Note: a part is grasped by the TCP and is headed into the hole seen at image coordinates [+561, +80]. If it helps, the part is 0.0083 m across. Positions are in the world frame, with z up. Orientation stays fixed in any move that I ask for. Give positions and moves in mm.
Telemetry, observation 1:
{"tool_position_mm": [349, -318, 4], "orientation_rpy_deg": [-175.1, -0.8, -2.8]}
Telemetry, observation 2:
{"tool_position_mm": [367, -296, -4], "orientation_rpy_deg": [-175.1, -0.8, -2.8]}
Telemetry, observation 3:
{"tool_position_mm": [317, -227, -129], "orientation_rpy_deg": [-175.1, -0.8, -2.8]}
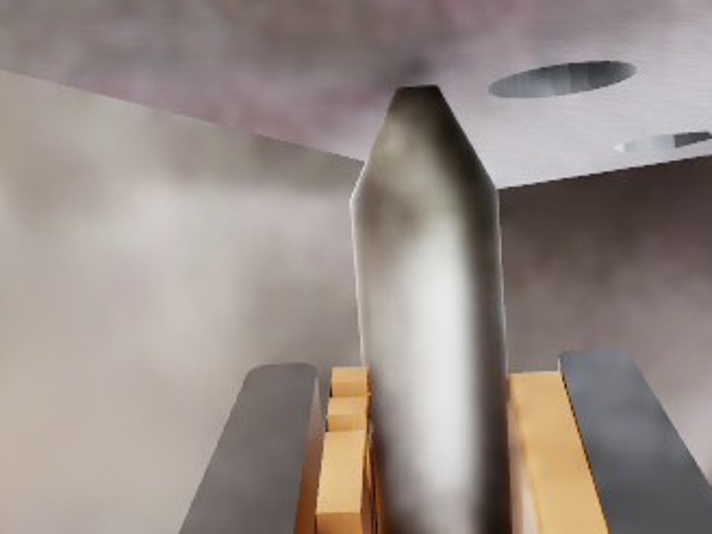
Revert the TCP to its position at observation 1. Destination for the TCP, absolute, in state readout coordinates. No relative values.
[349, -318, 4]
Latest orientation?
[-175.1, -0.8, -2.8]
